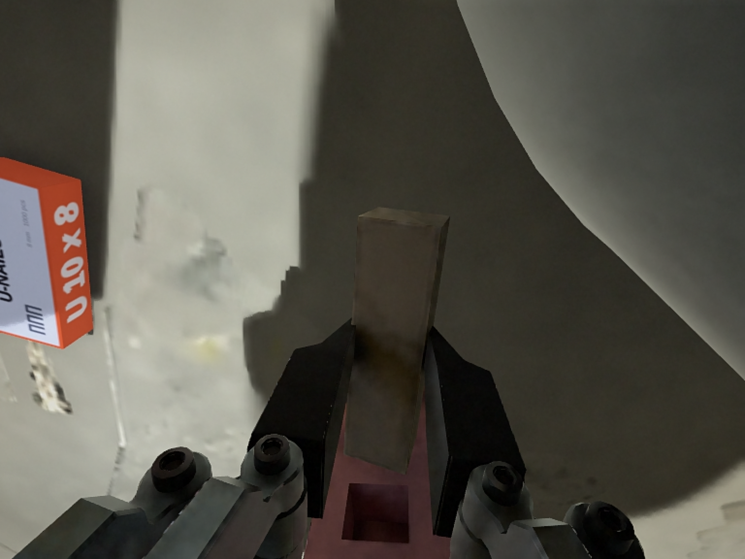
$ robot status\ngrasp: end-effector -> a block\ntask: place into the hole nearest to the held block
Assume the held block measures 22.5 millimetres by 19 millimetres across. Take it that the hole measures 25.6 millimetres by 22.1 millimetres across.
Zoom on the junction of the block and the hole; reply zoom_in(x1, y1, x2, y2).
zoom_in(190, 129, 620, 559)
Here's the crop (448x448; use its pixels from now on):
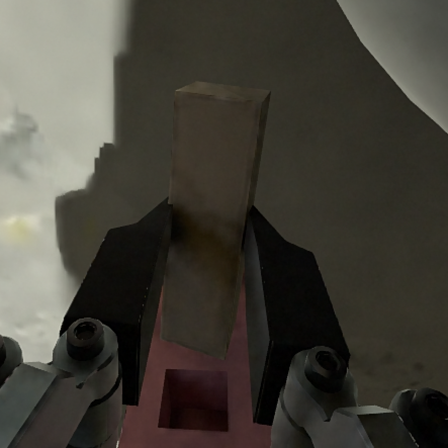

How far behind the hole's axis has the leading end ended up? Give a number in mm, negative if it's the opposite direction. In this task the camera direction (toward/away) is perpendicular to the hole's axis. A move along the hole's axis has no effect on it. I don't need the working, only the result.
3.1

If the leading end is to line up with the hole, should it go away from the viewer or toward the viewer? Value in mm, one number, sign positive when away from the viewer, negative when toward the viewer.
-3.1

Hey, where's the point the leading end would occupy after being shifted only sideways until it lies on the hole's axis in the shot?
[189, 337]

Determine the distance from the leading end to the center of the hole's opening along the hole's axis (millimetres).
35.3

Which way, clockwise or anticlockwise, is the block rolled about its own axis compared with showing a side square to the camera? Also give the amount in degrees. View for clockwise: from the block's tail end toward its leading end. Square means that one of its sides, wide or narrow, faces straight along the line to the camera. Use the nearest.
11.6° clockwise

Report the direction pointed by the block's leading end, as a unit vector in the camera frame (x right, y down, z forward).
[-0.08, 0.93, 0.35]

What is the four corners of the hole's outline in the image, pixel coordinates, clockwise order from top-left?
[165, 368], [227, 371], [228, 431], [157, 427]

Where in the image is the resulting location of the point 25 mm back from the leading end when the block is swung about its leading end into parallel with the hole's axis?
[196, 276]

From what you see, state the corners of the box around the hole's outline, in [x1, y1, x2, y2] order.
[157, 368, 228, 431]

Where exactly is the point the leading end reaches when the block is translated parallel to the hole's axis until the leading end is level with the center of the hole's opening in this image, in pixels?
[203, 388]

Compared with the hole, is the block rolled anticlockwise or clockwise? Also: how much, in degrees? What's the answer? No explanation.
13.6° clockwise

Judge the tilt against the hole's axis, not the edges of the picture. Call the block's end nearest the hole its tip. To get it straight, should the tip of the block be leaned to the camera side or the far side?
Lean it 6.4° to the far side.

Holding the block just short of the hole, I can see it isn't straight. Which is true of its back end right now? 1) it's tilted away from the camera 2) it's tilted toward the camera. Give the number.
1

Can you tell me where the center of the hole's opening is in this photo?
[194, 397]

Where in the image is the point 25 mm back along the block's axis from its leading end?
[206, 270]

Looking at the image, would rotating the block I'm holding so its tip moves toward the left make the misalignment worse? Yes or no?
Yes

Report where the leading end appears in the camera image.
[199, 328]

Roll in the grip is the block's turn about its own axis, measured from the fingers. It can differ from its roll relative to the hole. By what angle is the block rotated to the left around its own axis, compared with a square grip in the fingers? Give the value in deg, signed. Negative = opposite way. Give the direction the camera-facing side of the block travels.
13.3

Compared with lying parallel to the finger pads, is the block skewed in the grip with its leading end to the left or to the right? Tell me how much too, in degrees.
0.1° right

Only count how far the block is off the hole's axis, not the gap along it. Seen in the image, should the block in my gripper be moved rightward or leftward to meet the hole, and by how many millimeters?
Leftward, 3.8 mm

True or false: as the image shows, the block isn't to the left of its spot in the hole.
True
